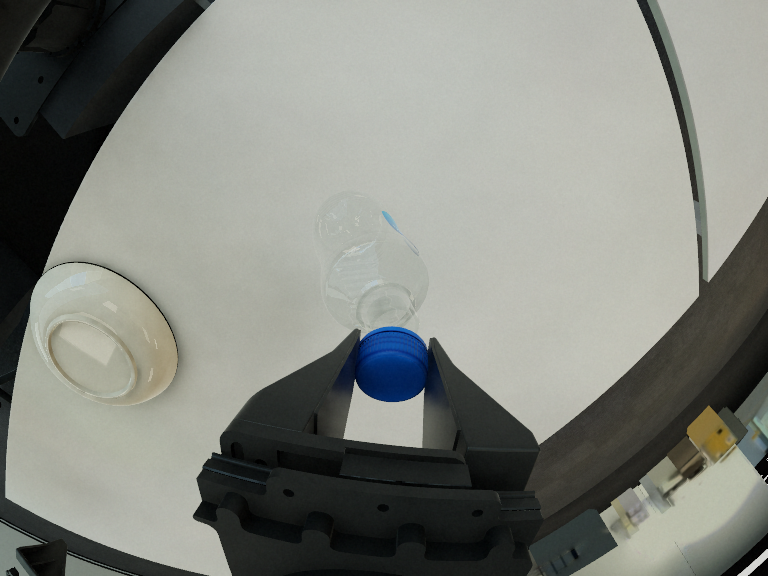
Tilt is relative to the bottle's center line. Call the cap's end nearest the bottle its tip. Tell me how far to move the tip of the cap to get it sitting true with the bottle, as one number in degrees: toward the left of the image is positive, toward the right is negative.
16°
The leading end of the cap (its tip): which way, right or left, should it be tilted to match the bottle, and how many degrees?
Left, 16°
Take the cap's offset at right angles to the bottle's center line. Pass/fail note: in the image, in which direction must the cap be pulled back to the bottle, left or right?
Right
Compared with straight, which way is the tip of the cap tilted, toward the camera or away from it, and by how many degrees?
Away from the camera, 6°
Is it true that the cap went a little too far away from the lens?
No
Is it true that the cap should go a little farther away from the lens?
Yes
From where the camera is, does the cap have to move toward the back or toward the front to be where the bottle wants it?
back
